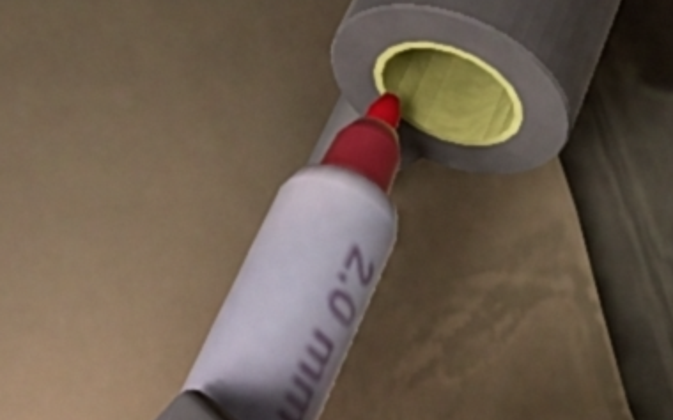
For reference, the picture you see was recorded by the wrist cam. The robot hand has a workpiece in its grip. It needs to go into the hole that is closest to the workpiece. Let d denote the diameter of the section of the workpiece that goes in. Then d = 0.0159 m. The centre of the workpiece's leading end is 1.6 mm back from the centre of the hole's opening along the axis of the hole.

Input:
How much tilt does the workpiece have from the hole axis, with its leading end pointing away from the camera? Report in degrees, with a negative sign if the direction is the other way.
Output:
-1.3

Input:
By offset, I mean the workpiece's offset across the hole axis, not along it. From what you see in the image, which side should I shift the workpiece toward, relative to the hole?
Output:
The right

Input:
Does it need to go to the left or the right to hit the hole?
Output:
right

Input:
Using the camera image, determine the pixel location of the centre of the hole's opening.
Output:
[447, 95]

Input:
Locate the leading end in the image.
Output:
[392, 96]

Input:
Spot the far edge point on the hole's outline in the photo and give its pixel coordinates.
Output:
[430, 130]

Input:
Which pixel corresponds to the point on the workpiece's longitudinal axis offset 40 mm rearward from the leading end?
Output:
[275, 351]

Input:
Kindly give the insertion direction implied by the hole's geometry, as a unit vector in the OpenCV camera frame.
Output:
[0.39, -0.72, 0.58]

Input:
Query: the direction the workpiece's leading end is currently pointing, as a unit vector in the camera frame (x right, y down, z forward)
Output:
[0.39, -0.73, 0.56]

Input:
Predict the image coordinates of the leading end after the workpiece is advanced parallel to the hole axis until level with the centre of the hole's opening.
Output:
[396, 87]
